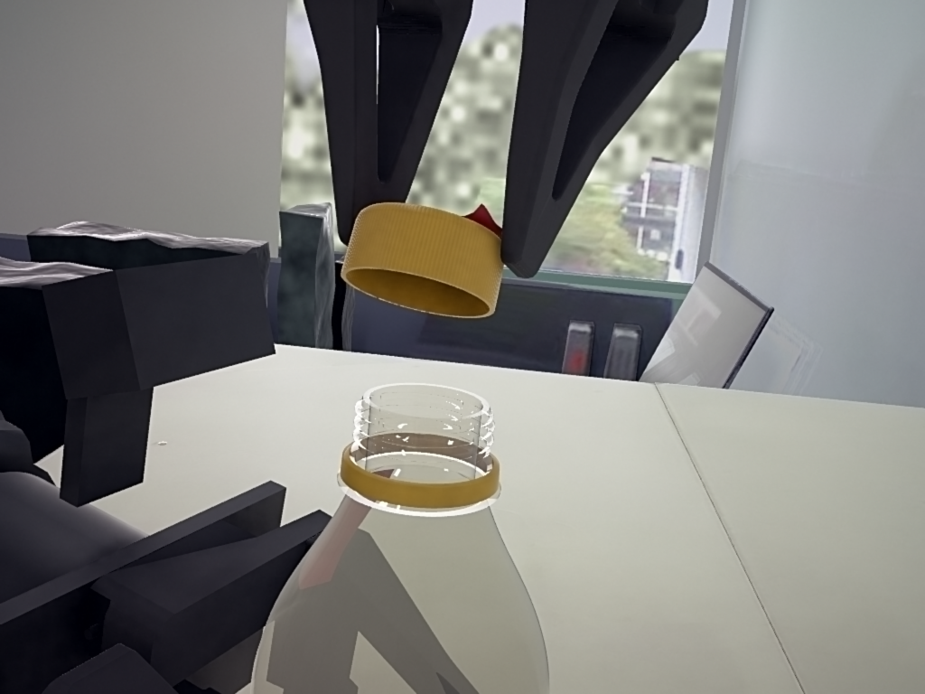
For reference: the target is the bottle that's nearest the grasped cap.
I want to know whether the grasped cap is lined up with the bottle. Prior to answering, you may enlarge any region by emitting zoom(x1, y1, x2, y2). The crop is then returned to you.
zoom(260, 140, 580, 460)
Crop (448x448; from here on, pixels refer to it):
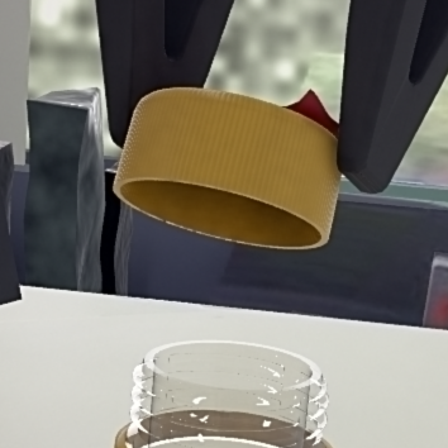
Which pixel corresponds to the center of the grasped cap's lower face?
(220, 215)
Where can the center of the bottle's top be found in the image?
(233, 363)
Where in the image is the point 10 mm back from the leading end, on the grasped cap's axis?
(237, 145)
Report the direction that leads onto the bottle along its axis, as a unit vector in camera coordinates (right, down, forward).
[-0.08, 0.97, 0.23]
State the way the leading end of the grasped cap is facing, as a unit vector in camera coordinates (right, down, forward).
[-0.22, 0.96, -0.18]
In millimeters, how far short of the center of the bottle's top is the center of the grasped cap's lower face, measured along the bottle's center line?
20.4 mm
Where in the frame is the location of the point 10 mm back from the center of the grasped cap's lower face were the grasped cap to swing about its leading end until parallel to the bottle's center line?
(225, 141)
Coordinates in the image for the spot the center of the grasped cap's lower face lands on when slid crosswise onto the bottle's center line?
(244, 218)
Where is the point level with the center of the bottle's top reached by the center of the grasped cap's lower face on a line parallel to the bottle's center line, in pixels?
(210, 360)
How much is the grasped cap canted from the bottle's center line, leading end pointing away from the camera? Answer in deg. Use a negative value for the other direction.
-23
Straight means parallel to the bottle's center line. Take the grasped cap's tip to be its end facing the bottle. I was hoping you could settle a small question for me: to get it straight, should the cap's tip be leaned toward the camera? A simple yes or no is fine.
No
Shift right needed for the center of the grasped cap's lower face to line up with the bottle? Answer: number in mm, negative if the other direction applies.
3.2
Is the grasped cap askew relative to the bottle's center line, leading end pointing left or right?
Left
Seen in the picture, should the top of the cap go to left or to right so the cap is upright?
left
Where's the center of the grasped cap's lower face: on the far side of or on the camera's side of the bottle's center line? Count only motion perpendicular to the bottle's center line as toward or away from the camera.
Far side
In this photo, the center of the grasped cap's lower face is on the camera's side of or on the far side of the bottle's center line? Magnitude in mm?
0.9 mm to the far side
